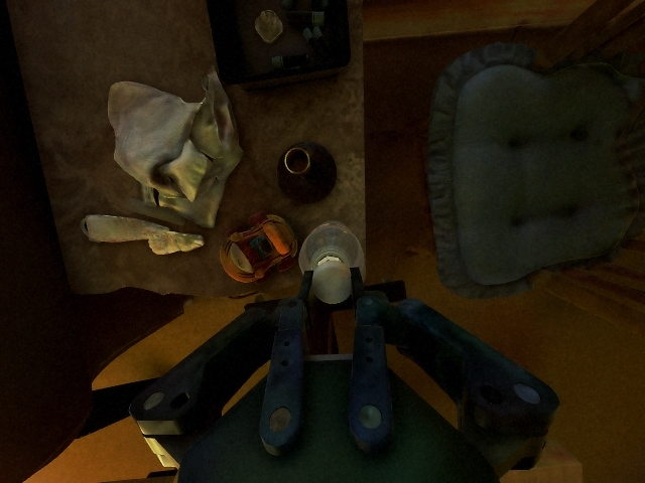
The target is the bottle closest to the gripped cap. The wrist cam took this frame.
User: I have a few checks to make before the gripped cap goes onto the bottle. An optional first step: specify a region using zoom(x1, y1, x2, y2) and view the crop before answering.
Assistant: zoom(280, 220, 390, 330)
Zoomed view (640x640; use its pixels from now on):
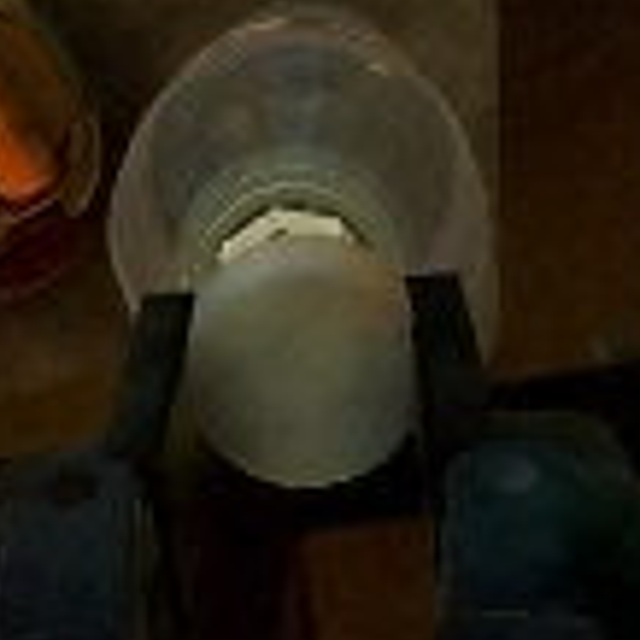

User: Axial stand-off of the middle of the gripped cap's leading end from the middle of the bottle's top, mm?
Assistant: Hard to tell from this far: probably 13 to 31 mm. A closer look would help.

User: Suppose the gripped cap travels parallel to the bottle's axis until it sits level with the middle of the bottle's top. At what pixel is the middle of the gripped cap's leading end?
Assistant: (306, 305)

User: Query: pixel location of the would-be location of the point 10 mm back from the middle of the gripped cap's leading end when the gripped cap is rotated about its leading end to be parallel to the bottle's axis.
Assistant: (304, 370)

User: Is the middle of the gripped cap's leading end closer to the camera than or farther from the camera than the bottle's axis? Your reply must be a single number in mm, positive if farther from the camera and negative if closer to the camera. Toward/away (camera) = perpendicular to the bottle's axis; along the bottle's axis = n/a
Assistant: 0.3

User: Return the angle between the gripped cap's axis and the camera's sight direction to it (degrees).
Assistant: 23

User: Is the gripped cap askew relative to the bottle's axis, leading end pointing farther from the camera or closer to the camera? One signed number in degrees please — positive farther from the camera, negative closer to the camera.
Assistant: -5

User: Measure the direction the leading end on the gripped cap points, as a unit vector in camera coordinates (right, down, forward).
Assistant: [0.05, -0.23, 0.97]

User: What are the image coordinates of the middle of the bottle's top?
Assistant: (293, 302)

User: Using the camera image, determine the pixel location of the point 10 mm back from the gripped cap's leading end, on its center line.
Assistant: (304, 378)

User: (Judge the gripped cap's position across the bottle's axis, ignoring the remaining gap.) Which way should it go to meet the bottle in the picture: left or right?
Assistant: Left

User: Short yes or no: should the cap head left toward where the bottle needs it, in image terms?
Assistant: Yes

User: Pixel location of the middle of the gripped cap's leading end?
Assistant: (305, 342)
